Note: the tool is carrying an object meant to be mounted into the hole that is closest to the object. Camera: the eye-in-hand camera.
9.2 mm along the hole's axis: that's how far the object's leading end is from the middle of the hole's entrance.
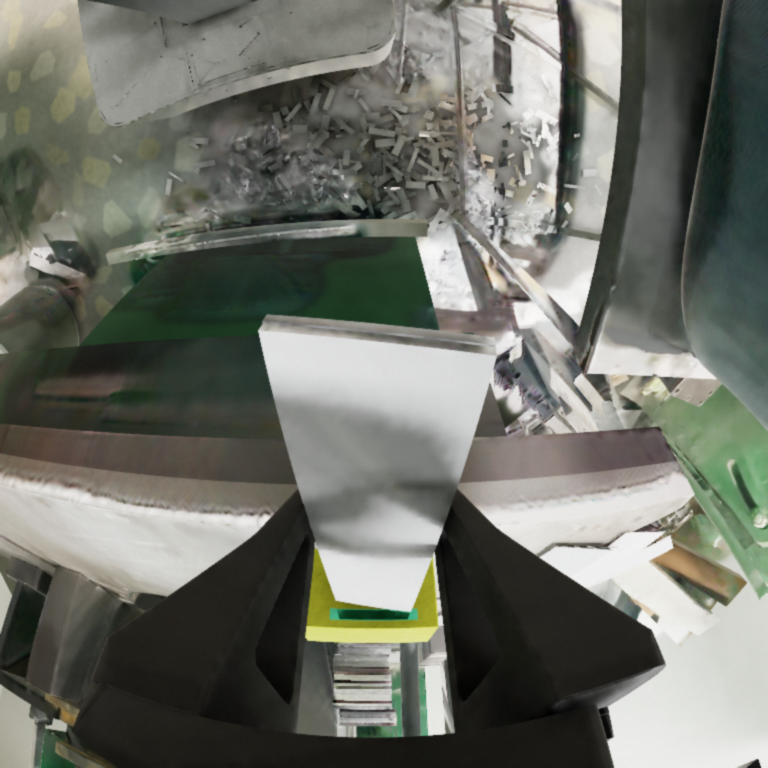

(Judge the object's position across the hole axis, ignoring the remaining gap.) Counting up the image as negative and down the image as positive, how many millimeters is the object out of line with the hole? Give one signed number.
-3.9 mm

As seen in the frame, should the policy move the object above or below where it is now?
Below

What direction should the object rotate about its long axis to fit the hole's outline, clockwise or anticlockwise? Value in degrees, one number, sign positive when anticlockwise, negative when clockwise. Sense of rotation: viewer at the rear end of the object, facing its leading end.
9

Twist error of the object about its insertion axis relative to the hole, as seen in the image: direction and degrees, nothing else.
clockwise 9°

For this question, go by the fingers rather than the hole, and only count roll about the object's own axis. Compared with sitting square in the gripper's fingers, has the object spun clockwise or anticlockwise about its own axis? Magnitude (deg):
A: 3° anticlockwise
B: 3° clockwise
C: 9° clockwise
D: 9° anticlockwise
C

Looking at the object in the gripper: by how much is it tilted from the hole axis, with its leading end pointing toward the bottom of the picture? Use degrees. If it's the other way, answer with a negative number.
-1

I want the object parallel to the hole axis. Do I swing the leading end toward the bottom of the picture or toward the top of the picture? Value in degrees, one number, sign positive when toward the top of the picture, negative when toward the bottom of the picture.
-1
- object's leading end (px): (373, 603)
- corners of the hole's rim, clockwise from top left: (336, 609), (411, 609), (411, 619), (335, 618)
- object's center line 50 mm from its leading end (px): (373, 570)
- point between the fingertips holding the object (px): (374, 495)
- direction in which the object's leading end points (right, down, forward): [-0.02, 0.73, 0.68]
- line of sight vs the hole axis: 14°
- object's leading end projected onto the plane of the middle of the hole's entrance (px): (373, 607)
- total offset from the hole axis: 3.9 mm
